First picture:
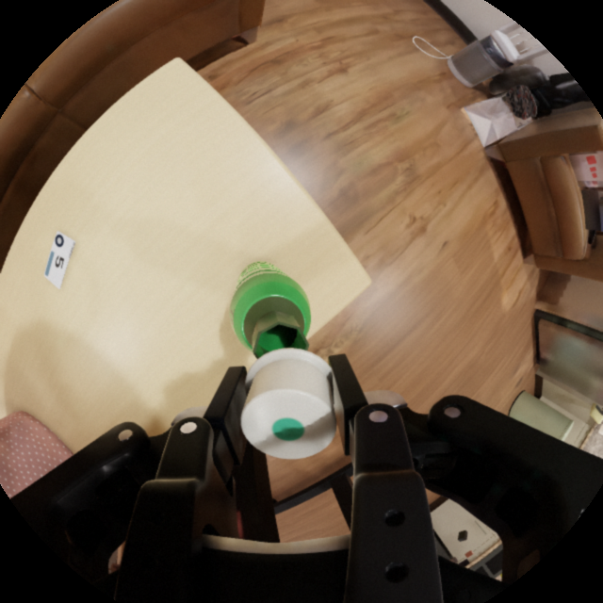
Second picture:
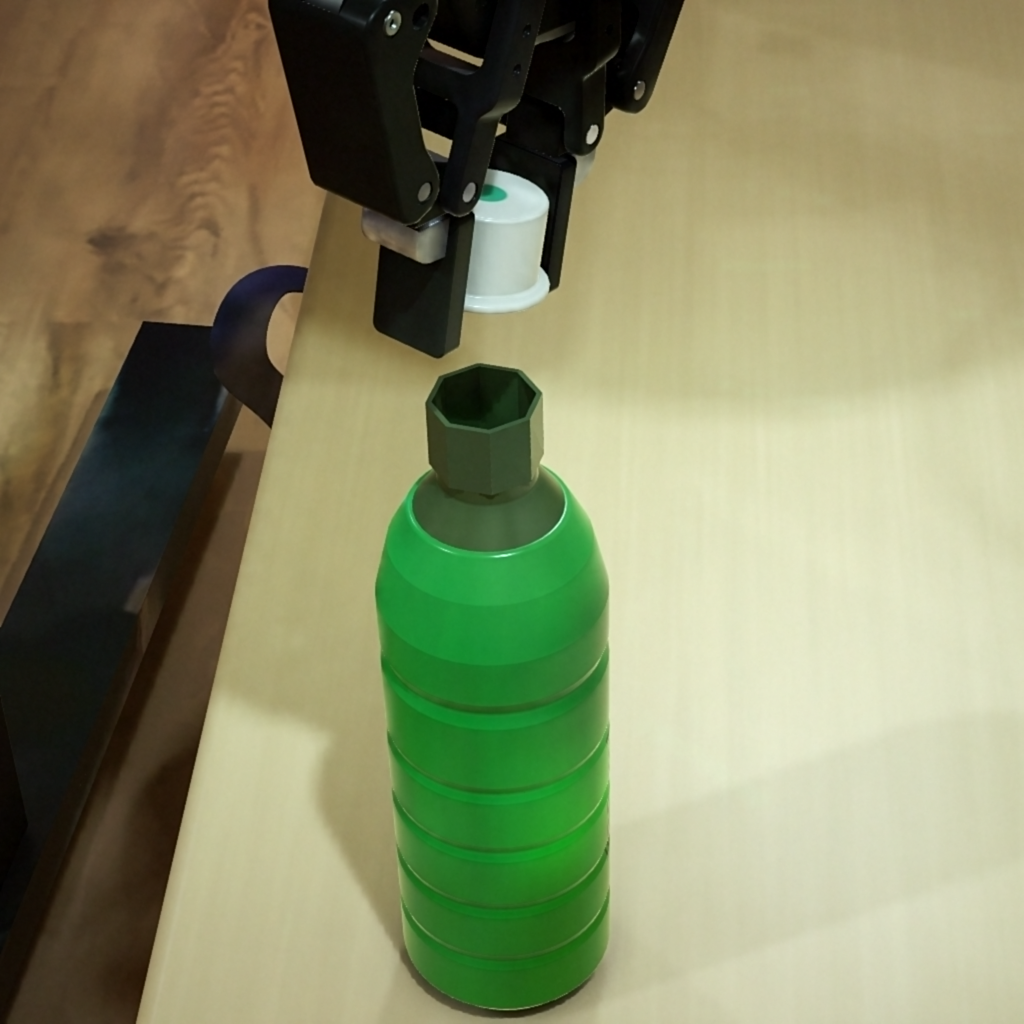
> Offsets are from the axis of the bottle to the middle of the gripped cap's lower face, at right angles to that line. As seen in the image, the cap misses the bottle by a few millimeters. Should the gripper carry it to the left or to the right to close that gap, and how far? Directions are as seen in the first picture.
To the right, 1 mm

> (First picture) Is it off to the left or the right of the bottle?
left

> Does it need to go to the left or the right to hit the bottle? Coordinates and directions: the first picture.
right

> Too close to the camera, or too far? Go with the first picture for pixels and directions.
Too far.

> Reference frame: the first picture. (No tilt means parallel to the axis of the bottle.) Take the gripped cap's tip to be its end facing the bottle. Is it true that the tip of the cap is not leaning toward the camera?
Yes

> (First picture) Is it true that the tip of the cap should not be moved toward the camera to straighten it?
No

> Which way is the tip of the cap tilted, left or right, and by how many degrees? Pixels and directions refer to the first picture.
Right, 12 degrees

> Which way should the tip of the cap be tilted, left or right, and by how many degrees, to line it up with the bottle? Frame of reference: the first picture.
Left, 12 degrees

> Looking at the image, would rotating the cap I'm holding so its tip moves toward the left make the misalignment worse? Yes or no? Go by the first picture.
No
